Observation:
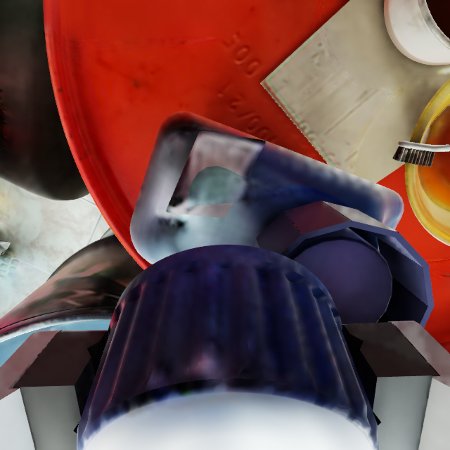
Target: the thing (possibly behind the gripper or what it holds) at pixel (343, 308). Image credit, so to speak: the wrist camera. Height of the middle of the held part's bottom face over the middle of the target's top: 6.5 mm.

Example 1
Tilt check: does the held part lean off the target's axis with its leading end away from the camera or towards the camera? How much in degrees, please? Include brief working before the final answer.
Leading end at (225, 337)
20 mm back along its center line: (227, 433)
If it were straight, that would be at (226, 412)
The difference has a component of 24.0 px away from the camera
At about 5.08 px/mm, that's 24.0 / 5.08 = 4.7 mm
Its back end leans asin(4.7 / 20) = 14° that way, so its leading end points towards the camera
Final answer: 14° towards

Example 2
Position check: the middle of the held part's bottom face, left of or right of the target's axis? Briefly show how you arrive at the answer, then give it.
Leading end at (225, 337), target at (343, 308)
Gap along the axis ≈ 6.5 mm
Pushed straight on, it lands at (225, 320)
Its miss has a component of 116.1 px left
Scale that way ≈ 4.22 px/mm
Offset = 116.1 / 4.22 = 27.5 mm
Final answer: Left

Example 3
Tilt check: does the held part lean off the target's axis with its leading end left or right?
Right

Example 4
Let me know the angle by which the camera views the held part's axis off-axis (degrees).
49

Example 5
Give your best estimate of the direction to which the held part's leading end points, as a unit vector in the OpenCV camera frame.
[-0.01, -0.50, 0.87]

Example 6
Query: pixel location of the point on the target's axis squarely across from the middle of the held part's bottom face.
(354, 323)

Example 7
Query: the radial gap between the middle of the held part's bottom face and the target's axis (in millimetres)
28.2
